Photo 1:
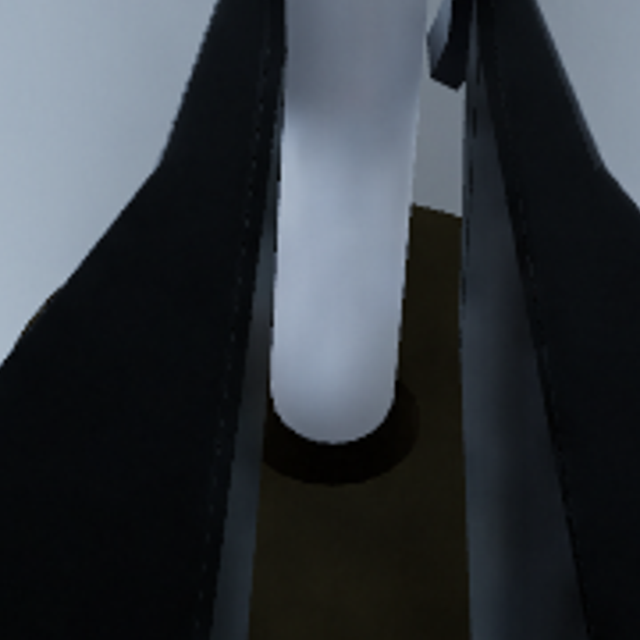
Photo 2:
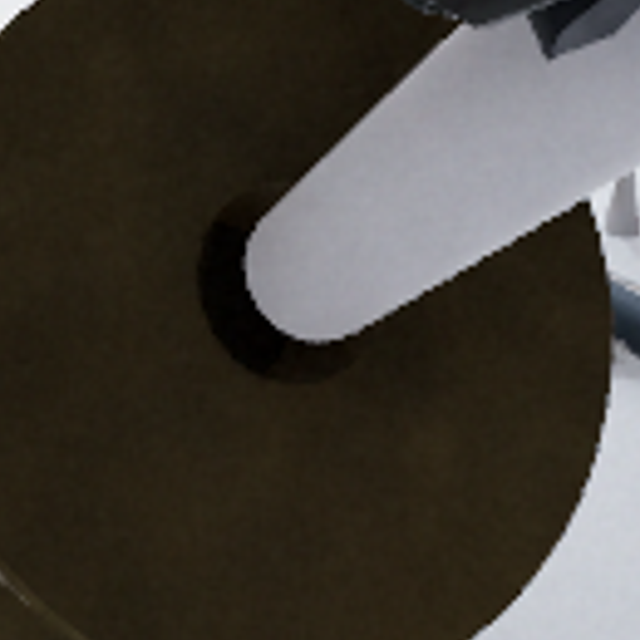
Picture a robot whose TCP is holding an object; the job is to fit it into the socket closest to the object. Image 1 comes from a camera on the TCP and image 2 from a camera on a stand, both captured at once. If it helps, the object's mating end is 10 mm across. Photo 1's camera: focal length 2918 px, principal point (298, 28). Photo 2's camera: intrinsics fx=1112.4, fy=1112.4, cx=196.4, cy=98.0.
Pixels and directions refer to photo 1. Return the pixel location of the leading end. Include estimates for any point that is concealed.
(332, 393)
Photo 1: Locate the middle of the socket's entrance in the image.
(329, 417)
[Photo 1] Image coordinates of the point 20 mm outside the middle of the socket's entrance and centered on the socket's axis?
(338, 239)
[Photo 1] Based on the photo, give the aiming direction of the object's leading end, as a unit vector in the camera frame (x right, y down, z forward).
[-0.03, 0.67, 0.74]
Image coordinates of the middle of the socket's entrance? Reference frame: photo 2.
(295, 279)
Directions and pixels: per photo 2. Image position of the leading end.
(310, 272)
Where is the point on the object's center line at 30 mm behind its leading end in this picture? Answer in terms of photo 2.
(544, 92)
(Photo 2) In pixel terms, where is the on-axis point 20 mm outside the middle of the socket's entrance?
(434, 235)
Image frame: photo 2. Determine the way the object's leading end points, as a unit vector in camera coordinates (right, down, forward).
[-0.28, 0.41, 0.87]
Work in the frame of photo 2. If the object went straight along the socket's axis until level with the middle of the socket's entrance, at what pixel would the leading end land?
(293, 277)
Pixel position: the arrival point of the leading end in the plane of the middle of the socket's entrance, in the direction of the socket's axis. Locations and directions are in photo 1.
(330, 419)
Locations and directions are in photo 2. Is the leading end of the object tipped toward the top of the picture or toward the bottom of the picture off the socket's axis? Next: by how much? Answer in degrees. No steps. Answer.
down, 9°
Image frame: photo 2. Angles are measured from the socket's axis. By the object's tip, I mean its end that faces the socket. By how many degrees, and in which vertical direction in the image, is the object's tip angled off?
9° down
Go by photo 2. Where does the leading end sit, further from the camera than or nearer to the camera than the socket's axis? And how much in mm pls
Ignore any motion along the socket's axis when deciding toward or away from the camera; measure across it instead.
nearer, 0.1 mm
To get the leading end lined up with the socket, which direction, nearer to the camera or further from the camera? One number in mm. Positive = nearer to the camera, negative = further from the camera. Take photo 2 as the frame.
-0.1
